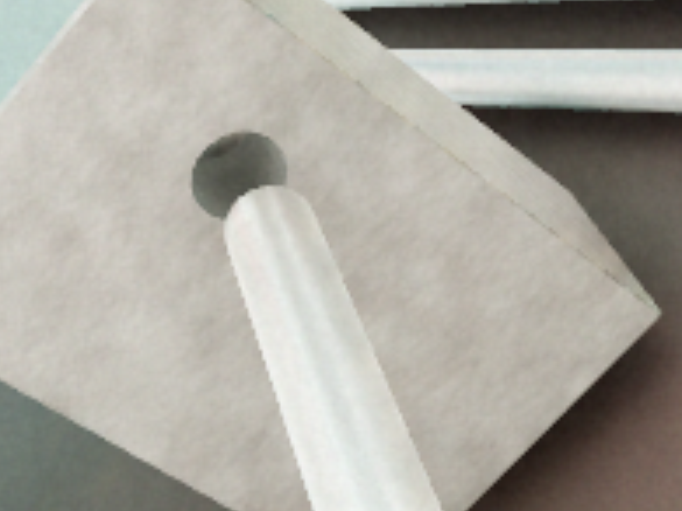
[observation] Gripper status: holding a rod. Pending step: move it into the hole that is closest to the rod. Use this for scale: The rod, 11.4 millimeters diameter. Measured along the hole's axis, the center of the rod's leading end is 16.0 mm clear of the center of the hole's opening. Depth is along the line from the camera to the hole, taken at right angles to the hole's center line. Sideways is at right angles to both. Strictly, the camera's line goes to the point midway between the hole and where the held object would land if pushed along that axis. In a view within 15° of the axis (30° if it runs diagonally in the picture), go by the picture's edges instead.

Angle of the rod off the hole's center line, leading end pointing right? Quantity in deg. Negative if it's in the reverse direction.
3
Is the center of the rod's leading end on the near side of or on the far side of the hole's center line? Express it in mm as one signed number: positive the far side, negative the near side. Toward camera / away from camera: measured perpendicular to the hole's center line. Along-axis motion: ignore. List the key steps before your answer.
Leading end at (269, 228), hole at (239, 176)
Gap along the axis ≈ 16.0 mm
Pushed straight in, it lands at (237, 166)
Its miss has a component of 9.6 px to the near side
Scale that way ≈ 6.5 px/mm
Offset = 9.6 / 6.5 = 1.5 mm
So: -1.5
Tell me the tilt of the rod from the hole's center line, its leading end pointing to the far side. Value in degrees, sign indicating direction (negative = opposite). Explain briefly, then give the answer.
Leading end at (269, 228)
50 mm back along its center line: (341, 416)
If it were straight, that would be at (394, 464)
The difference has a component of 62.1 px to the near side
At about 7.17 px/mm, that's 62.1 / 7.17 = 8.7 mm
Its rear end leans asin(8.7 / 50) = 10° that way, so its leading end points to the far side
So: 10
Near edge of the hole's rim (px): (219, 138)
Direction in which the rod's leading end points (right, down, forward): [-0.15, -0.51, 0.85]
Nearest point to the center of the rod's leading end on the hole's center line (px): (271, 238)
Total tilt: 10°
